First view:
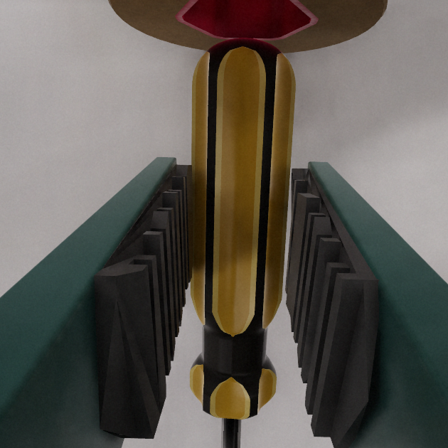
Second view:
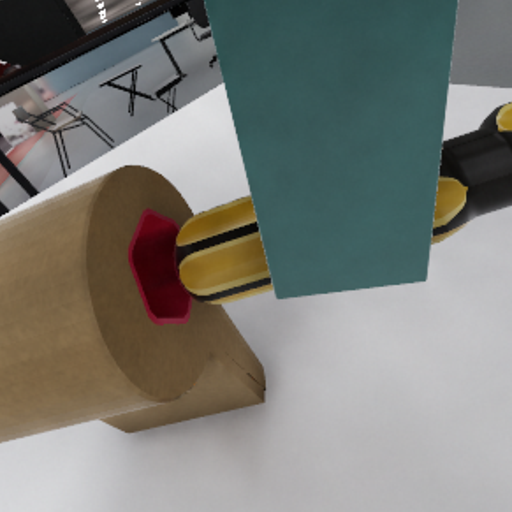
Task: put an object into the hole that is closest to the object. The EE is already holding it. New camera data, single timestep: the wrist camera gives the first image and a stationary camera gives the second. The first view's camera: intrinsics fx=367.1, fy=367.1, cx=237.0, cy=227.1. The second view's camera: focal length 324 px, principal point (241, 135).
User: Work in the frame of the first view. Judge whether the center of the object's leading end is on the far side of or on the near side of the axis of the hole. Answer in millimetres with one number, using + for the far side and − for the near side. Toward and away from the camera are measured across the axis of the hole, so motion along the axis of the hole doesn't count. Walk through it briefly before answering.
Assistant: The first view: leading end at (245, 41), hole at (246, 19)
The second view: leading end at (182, 266), hole at (166, 264)
Let g be the gap along the axis, d the offset away from the first view's camera, and s the offset to the right in the first view
s ≈ 0.0 mm
In the first view it looks 3.6 mm out along the axis: 0.95 g + 0.31 d = 3.6
In the second view it looks 1.6 mm across the axis (down is positive): 0.77 d - 0.64 s = 1.6
Solving: g = 3.1 mm, d = 2.1 mm
Answer: 2.1
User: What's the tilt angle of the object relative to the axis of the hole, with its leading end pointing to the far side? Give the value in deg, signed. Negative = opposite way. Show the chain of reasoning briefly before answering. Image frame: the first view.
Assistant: Leading end at (245, 41)
50 mm back along its center line: (236, 281)
If it were straight, that would be at (236, 282)
The difference has a component of 1.5 px to the far side
At about 1.53 px/mm, that's 1.5 / 1.53 = 1.0 mm
Its tail end leans asin(1.0 / 50) = 1° that way, so its leading end points to the near side
Answer: -1
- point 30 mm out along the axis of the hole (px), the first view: (240, 179)
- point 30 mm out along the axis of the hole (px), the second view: (287, 222)
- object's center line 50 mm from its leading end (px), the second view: (400, 196)
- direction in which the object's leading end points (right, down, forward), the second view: [-0.91, 0.36, 0.20]
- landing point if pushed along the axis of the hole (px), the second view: (171, 270)
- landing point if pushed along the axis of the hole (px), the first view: (246, 23)
